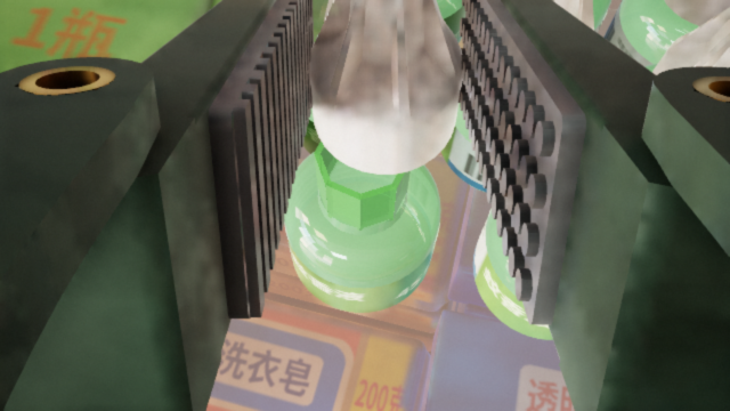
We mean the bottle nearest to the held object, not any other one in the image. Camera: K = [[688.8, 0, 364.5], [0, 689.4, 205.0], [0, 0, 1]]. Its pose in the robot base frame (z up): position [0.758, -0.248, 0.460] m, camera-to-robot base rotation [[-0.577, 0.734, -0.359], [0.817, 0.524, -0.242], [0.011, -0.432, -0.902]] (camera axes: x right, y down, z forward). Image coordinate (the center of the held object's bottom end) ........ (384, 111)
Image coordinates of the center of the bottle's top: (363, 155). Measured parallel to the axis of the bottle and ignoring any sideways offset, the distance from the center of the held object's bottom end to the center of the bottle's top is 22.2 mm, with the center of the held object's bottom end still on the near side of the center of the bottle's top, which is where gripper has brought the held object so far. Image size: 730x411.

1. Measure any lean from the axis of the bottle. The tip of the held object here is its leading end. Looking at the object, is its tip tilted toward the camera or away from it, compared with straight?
away

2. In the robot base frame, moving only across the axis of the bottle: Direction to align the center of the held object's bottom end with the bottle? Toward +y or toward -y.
-y

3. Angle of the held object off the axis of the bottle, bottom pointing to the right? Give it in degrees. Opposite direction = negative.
1

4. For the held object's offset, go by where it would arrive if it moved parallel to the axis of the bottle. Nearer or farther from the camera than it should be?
nearer

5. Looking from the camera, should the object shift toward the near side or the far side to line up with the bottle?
Far side

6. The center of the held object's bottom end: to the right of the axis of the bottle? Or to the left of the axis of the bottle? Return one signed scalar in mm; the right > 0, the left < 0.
4.0

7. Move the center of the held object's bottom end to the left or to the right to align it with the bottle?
Left

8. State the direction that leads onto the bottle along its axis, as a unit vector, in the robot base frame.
[0.00, 0.00, -1.00]

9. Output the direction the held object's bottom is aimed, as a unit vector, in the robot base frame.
[-0.03, 0.00, -1.00]
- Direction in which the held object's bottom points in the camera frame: [0.01, 0.41, 0.91]
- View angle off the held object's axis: 32°
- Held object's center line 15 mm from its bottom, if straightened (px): (387, 62)
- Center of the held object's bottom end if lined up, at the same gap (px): (364, 98)
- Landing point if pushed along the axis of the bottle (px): (380, 167)
